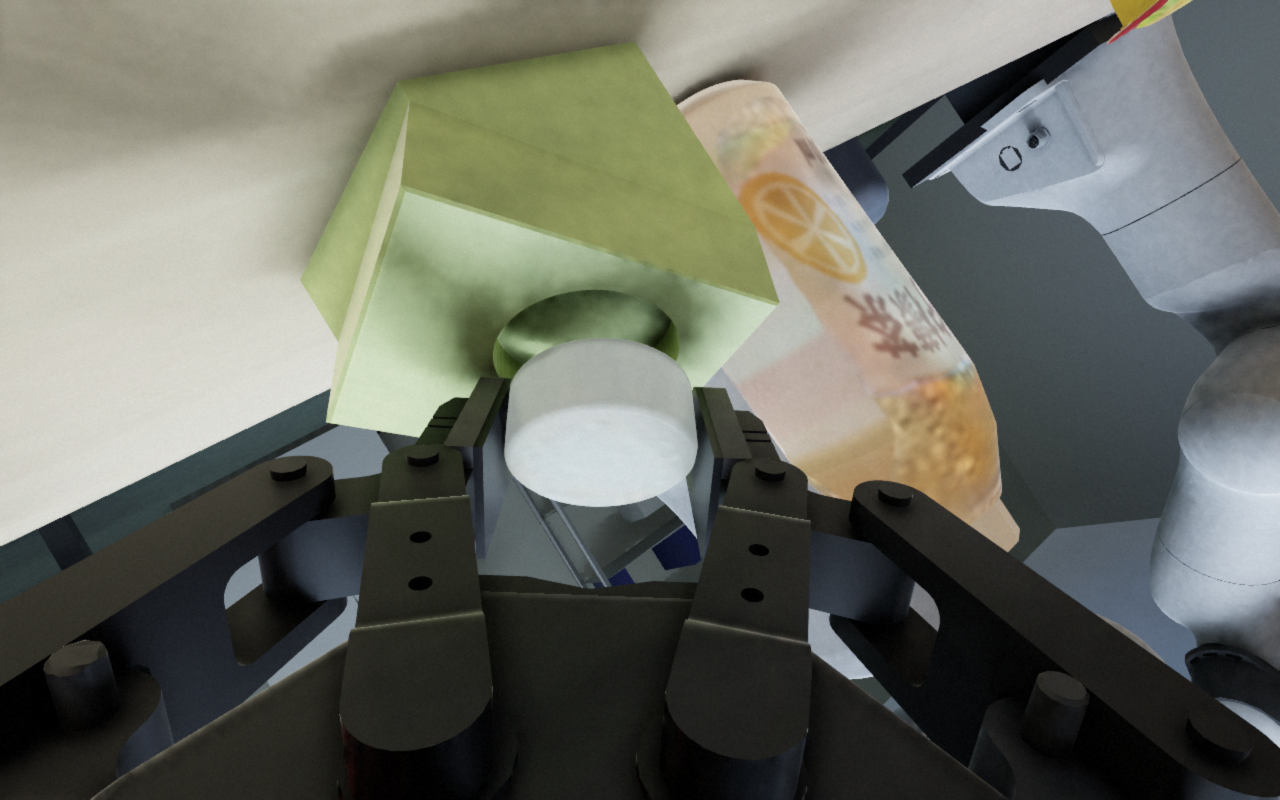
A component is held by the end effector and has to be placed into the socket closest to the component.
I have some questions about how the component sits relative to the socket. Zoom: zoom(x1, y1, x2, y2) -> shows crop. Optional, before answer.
zoom(390, 180, 800, 590)
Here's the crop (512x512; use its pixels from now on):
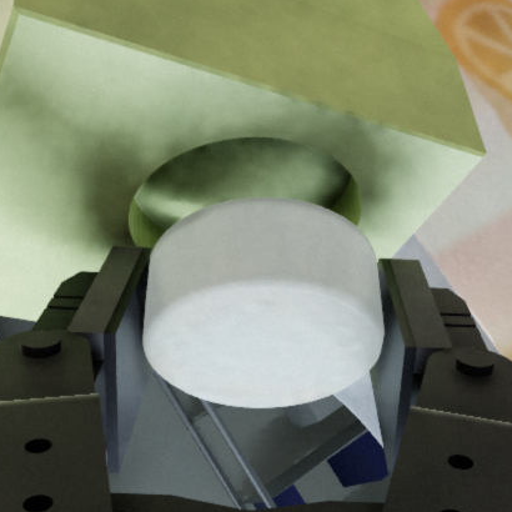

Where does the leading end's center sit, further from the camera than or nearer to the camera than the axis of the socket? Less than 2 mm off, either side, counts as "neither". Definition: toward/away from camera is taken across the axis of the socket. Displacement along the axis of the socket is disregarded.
further

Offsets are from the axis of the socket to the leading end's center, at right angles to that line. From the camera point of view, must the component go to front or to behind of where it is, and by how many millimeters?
To front, 3.8 mm

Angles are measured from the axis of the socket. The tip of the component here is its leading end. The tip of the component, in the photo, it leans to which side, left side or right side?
right

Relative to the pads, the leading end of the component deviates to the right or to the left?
left
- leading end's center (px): (263, 269)
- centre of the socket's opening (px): (246, 220)
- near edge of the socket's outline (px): (236, 137)
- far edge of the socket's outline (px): (254, 286)
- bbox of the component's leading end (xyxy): [149, 194, 375, 331]
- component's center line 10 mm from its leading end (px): (263, 318)
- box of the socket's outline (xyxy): [128, 137, 361, 287]
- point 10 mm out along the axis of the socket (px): (251, 266)
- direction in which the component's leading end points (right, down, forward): [-0.04, -0.80, 0.59]
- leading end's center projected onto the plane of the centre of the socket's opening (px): (259, 232)
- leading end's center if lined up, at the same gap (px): (250, 258)
